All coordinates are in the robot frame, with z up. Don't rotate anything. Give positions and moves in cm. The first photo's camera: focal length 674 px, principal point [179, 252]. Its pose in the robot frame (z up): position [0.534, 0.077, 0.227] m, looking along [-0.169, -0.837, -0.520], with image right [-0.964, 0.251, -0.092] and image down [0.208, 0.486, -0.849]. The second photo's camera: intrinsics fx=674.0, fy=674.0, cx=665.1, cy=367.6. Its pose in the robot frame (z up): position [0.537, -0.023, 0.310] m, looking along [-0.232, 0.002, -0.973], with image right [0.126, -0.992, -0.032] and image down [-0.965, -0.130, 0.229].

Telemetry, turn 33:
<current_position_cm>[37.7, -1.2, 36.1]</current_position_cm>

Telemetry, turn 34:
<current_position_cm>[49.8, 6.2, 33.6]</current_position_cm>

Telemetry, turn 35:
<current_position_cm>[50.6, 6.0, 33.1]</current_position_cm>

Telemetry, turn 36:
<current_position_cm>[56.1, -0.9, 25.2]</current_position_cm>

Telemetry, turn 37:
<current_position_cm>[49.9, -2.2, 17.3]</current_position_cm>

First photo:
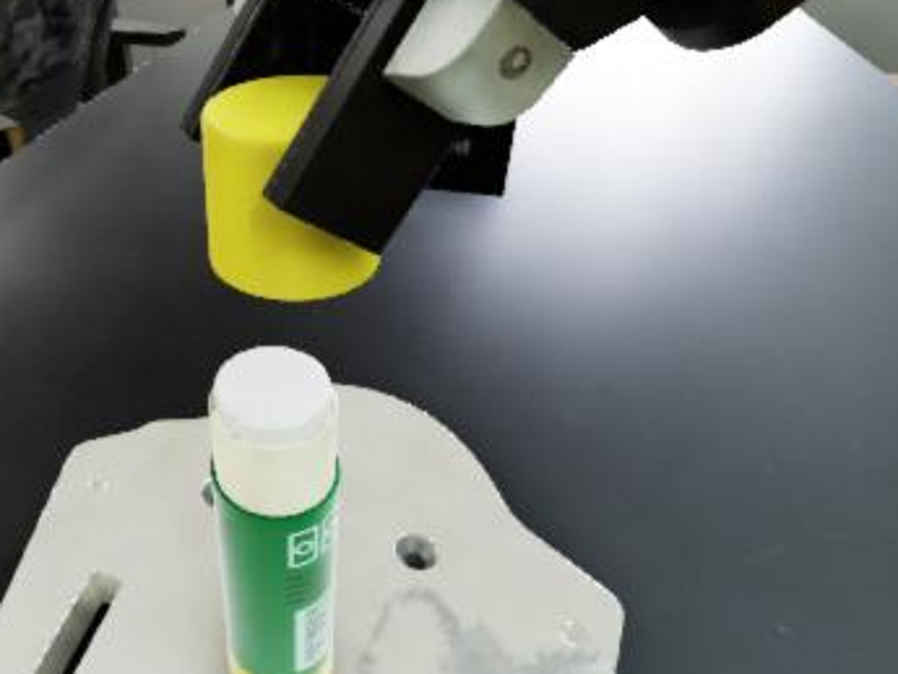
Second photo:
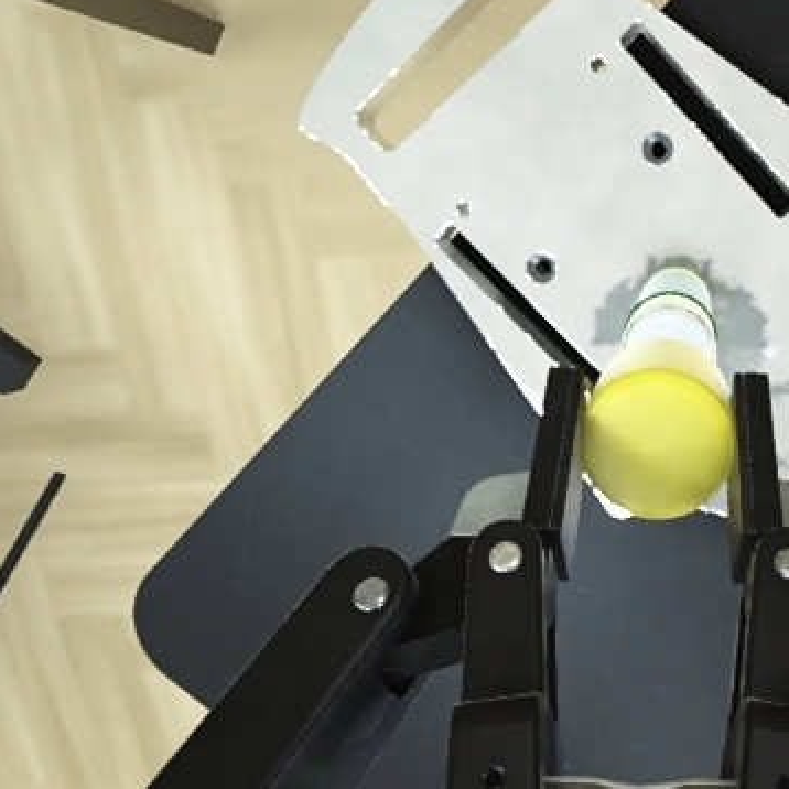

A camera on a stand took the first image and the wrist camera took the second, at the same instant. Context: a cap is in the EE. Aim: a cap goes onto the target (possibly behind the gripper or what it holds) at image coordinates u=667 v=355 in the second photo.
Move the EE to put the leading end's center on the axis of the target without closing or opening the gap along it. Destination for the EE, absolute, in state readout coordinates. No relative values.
[50.4, -2.2, 17.3]
